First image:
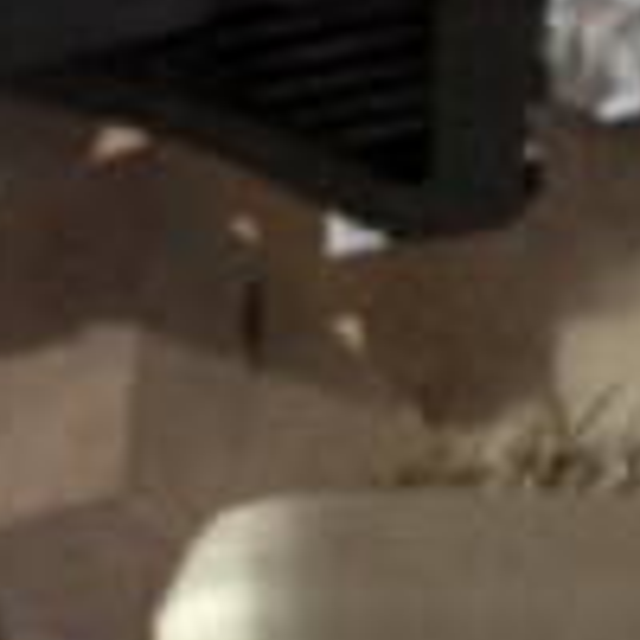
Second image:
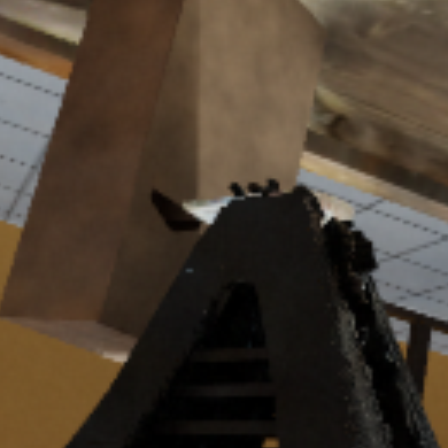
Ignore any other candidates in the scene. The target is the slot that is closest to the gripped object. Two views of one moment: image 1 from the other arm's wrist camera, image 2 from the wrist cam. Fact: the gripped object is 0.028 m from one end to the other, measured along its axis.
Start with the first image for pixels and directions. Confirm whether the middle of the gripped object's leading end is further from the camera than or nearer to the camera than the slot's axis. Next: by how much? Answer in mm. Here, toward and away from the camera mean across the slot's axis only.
Further, 2.5 mm

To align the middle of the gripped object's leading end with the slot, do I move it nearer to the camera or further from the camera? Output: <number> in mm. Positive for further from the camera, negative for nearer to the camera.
-2.5

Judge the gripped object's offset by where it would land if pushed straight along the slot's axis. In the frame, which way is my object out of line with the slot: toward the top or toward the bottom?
top

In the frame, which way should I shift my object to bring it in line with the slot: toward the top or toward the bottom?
bottom

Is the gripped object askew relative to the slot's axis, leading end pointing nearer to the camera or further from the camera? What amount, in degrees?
Further, 0.3 degrees
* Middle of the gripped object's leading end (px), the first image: (329, 227)
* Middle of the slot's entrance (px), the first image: (251, 321)
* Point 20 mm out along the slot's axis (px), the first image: (396, 278)
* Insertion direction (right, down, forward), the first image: [-0.90, 0.24, 0.36]
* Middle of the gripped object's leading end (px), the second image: (198, 215)
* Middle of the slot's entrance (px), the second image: (175, 217)
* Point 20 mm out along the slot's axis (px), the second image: (265, 213)
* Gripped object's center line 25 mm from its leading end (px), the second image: (330, 209)
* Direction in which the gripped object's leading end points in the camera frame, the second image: [-0.83, 0.02, 0.56]
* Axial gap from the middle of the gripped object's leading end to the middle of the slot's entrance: 12.5 mm
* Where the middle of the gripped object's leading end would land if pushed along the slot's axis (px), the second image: (142, 217)
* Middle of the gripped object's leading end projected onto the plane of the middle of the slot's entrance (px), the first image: (240, 254)
